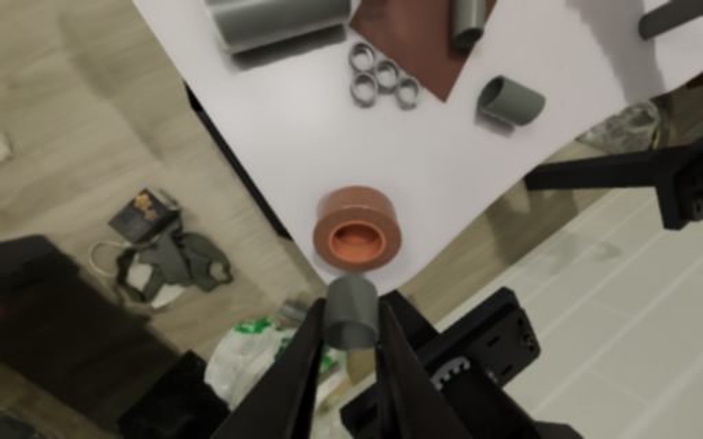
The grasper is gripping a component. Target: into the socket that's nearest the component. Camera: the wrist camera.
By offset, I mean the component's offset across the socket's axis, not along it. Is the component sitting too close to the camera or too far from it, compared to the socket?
Too far

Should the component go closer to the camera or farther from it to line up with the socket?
Closer

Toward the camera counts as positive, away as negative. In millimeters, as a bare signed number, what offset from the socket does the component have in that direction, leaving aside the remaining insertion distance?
-10

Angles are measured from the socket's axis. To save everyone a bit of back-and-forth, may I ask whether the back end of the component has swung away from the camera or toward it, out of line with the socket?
Toward

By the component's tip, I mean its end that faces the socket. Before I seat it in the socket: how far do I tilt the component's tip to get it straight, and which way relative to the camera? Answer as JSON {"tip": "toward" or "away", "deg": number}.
{"tip": "toward", "deg": 4}

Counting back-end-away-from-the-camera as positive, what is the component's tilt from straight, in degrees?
-4 degrees

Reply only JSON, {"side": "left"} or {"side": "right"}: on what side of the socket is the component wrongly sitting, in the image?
{"side": "left"}

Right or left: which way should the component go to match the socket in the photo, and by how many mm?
Right, 2 mm

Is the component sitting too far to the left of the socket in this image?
Yes
